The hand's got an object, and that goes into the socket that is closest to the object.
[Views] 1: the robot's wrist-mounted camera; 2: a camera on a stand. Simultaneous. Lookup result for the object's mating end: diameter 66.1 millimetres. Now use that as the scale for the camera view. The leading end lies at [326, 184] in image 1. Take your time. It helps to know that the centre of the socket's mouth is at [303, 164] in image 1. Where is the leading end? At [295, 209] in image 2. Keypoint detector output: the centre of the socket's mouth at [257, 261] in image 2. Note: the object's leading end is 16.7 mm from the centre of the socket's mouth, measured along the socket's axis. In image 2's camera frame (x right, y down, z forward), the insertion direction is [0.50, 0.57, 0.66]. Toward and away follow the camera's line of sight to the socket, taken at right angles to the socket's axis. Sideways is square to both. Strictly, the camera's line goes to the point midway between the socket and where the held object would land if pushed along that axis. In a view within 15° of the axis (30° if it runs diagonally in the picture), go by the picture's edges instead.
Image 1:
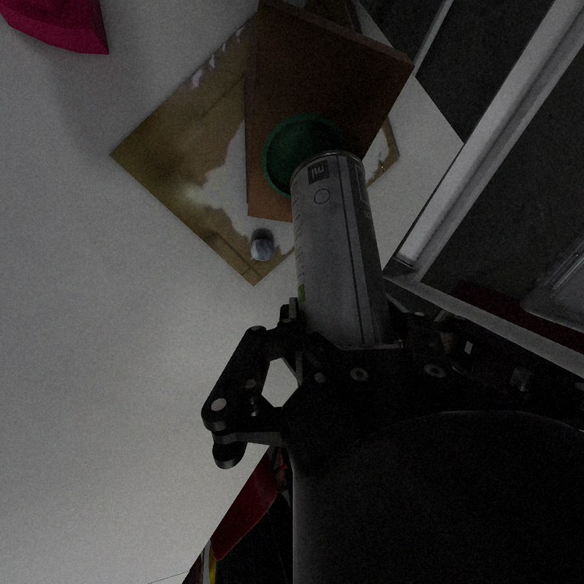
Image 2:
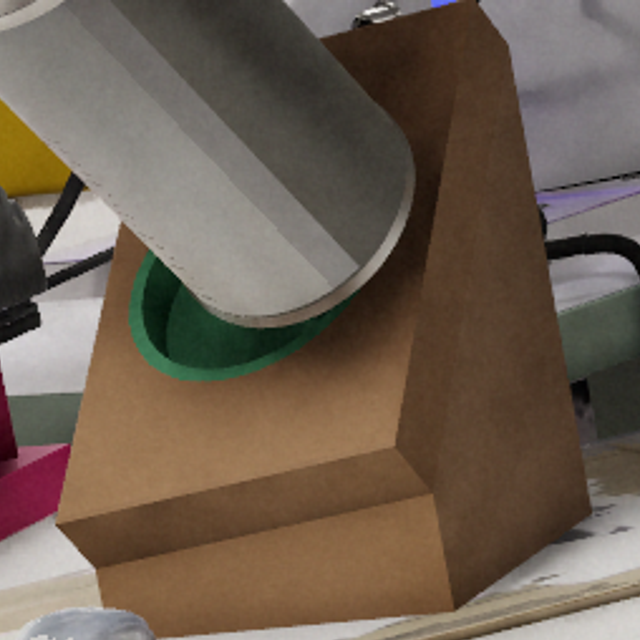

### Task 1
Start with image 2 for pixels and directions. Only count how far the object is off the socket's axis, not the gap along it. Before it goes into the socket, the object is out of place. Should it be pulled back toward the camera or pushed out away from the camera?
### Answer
Pushed out
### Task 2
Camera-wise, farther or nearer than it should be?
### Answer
Nearer
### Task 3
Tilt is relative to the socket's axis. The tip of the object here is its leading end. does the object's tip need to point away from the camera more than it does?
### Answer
no
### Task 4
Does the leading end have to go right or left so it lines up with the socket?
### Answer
Left
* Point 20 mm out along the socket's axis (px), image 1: [305, 179]
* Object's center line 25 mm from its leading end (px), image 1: [328, 208]
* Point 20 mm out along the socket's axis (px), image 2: [217, 212]
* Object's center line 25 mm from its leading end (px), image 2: [248, 160]
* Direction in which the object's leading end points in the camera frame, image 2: [0.47, 0.43, 0.77]
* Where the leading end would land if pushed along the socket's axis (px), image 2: [327, 250]
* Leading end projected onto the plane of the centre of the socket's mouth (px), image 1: [324, 172]
